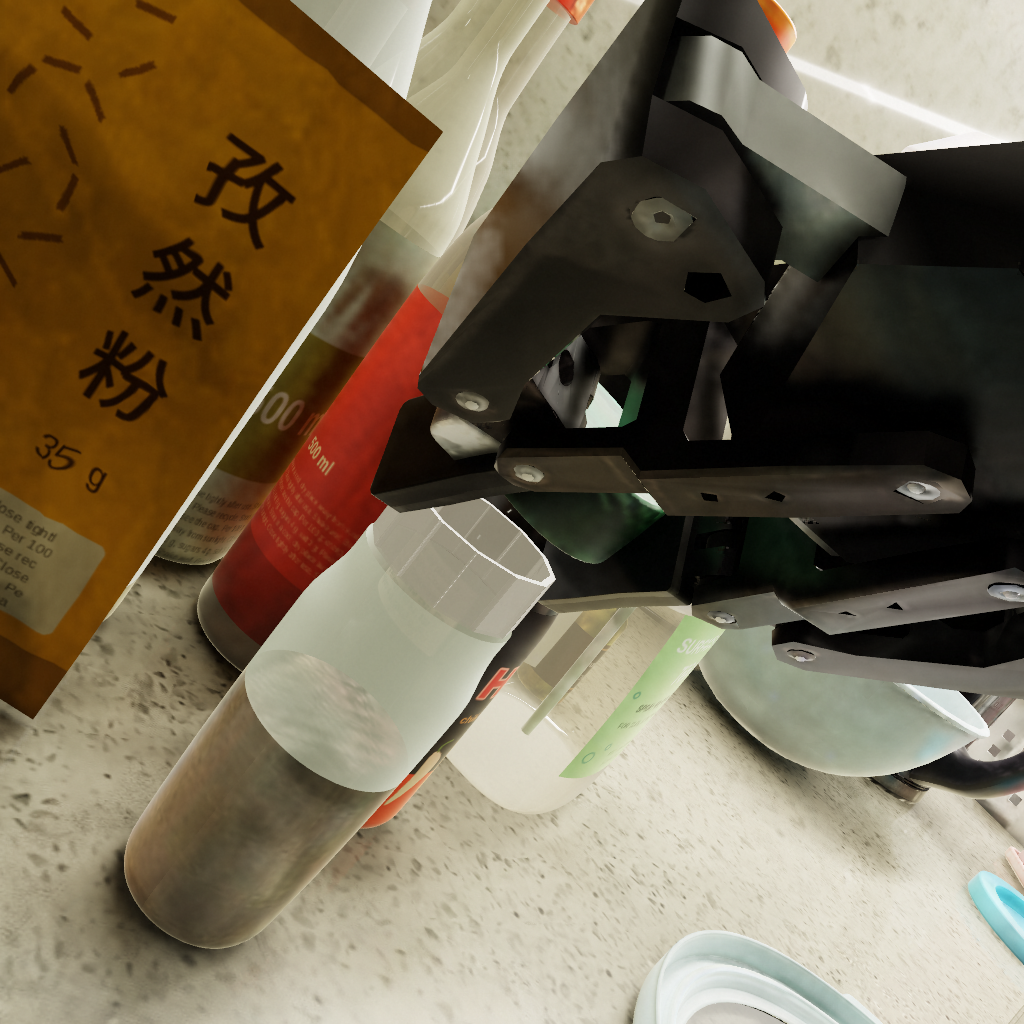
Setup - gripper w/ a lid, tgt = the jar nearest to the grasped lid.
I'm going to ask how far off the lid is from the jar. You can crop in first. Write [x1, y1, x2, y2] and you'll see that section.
[340, 350, 660, 670]
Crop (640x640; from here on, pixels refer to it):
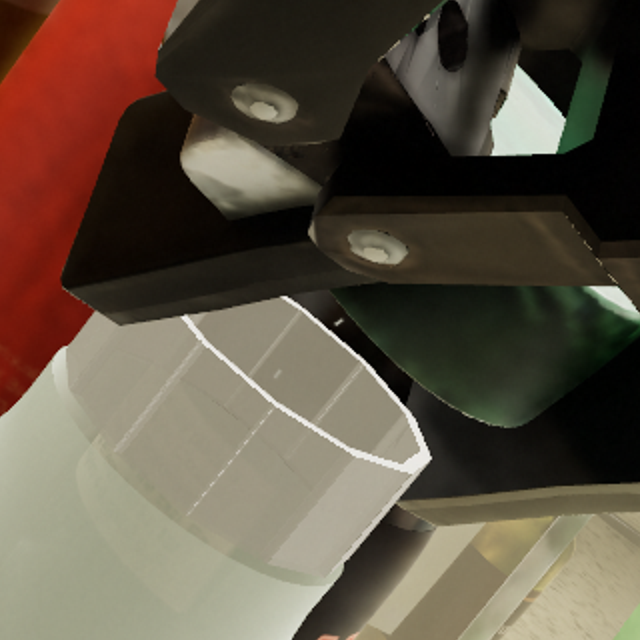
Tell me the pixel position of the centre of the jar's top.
[290, 353]
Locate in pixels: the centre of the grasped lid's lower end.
[395, 255]
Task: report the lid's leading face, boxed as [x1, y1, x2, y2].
[244, 89, 535, 431]
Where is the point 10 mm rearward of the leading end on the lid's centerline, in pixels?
[470, 193]
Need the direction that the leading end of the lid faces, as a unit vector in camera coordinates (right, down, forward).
[-0.71, 0.59, 0.38]
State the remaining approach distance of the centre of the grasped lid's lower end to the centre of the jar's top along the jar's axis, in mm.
15 mm
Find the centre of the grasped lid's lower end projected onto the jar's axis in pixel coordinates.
[381, 238]
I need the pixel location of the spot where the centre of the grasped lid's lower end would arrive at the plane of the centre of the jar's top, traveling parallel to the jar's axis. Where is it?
[302, 371]
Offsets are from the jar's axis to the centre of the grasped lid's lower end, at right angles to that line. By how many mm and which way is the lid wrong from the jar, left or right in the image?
2 mm right
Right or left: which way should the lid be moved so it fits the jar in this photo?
left
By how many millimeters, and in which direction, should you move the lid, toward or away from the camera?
2 mm away from the camera
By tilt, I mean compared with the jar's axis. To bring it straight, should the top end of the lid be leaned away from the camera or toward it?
Lean it 9 degrees away from the camera.
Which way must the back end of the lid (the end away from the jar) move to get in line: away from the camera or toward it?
Away from the camera
